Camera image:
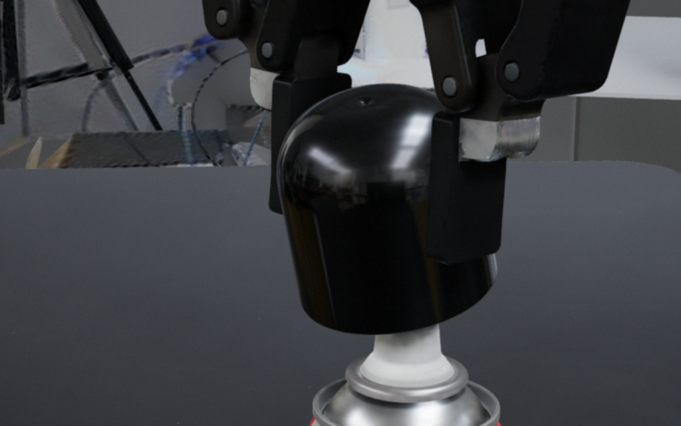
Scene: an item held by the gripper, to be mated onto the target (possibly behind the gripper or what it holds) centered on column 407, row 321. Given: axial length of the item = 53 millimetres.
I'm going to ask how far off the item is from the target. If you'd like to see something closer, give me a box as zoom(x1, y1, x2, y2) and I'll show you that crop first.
zoom(270, 100, 580, 410)
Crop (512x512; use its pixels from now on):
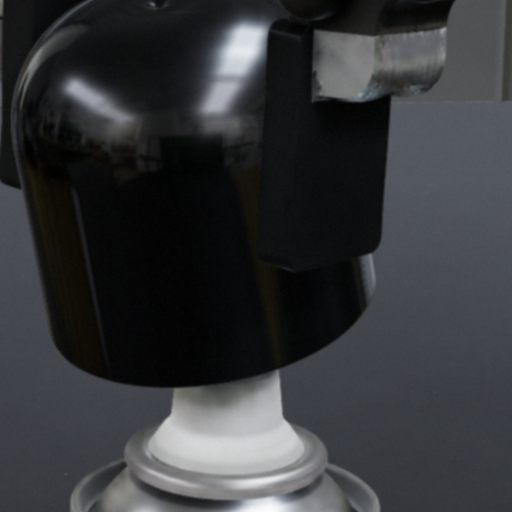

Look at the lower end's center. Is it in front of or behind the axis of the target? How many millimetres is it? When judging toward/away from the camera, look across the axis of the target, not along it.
3 mm behind

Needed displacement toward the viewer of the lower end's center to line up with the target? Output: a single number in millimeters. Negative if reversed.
3

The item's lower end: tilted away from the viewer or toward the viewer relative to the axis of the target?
Away

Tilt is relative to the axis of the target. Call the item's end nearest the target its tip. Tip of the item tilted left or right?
Right
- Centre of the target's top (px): x=227, y=365
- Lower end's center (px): x=211, y=301
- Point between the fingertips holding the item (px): x=184, y=236
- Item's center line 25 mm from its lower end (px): x=186, y=163
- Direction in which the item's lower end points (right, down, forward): [0.17, 0.88, 0.44]
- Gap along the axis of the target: 10 mm
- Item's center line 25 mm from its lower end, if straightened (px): x=214, y=151
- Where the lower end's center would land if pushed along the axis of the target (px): x=210, y=358
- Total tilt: 15 degrees
